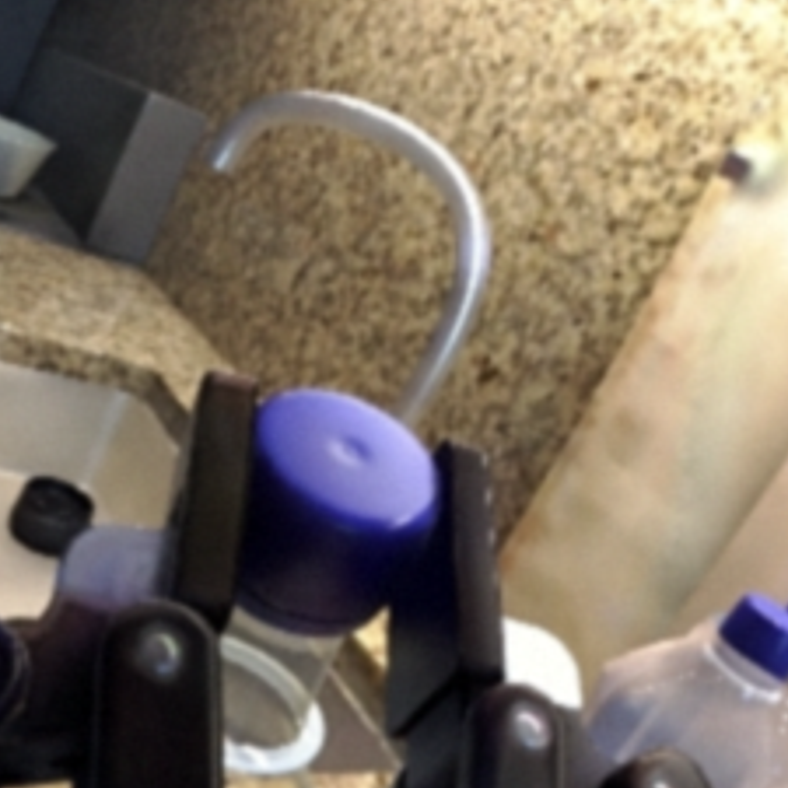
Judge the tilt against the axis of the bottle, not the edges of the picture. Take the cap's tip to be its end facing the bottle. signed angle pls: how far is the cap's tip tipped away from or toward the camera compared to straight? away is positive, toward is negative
+19°
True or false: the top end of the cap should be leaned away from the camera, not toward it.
True
